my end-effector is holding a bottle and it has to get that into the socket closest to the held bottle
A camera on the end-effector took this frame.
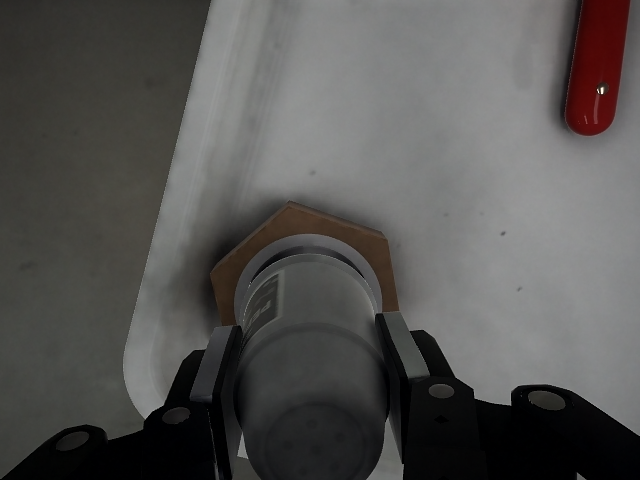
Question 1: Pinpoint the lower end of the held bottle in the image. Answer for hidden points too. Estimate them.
(309, 319)
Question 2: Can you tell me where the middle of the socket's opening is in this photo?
(308, 306)
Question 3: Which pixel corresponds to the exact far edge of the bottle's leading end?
(310, 382)
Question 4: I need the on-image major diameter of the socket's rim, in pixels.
125
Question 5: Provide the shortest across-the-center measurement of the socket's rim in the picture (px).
119
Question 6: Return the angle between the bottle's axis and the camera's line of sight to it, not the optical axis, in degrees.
20.4
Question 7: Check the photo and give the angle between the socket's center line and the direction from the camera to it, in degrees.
18.5
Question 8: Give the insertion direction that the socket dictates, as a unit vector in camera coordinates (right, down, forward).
[-0.02, -0.20, 0.98]
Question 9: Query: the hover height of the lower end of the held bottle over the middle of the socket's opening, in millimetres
20.7
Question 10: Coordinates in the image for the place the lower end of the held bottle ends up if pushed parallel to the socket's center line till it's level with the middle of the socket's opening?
(308, 300)
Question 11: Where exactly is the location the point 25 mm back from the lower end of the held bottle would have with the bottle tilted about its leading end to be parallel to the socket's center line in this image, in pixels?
(309, 349)
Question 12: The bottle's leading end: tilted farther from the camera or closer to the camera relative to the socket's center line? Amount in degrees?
0.5° closer
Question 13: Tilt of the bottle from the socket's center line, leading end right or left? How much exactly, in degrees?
0.6° left
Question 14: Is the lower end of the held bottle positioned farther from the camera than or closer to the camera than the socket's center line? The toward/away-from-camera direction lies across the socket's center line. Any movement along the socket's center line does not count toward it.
Closer
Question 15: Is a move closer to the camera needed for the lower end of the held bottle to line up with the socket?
No
